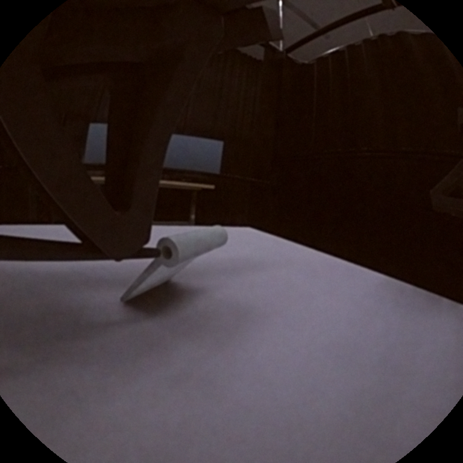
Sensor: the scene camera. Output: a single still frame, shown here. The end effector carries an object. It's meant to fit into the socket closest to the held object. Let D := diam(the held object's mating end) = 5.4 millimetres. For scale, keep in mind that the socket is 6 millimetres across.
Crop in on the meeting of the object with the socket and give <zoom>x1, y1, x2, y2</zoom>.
<zoom>100, 200, 200, 300</zoom>
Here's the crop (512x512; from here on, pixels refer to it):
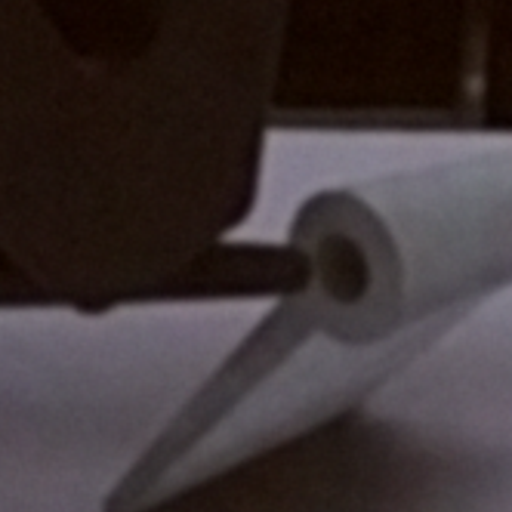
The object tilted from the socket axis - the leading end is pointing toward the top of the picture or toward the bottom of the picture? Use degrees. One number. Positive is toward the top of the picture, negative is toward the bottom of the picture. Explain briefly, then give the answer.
Leading end at (306, 270)
20 mm back along its center line: (89, 268)
If it were straight, that would be at (102, 333)
The difference has a component of 66.1 px toward the top of the picture
At about 15.48 px/mm, that's 66.1 / 15.48 = 4.3 mm
Its back end leans asin(4.3 / 20) = 12° that way, so its leading end points toward the bottom of the picture
So: -12
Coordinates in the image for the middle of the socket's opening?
(341, 269)
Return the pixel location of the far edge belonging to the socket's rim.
(317, 276)
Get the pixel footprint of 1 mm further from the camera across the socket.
8.5
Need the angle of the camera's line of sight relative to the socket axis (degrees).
45°
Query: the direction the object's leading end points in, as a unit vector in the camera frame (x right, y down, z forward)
[0.45, 0.08, 0.89]
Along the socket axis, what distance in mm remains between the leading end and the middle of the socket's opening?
4.0 mm
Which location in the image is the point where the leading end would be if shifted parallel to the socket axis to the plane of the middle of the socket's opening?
(339, 260)
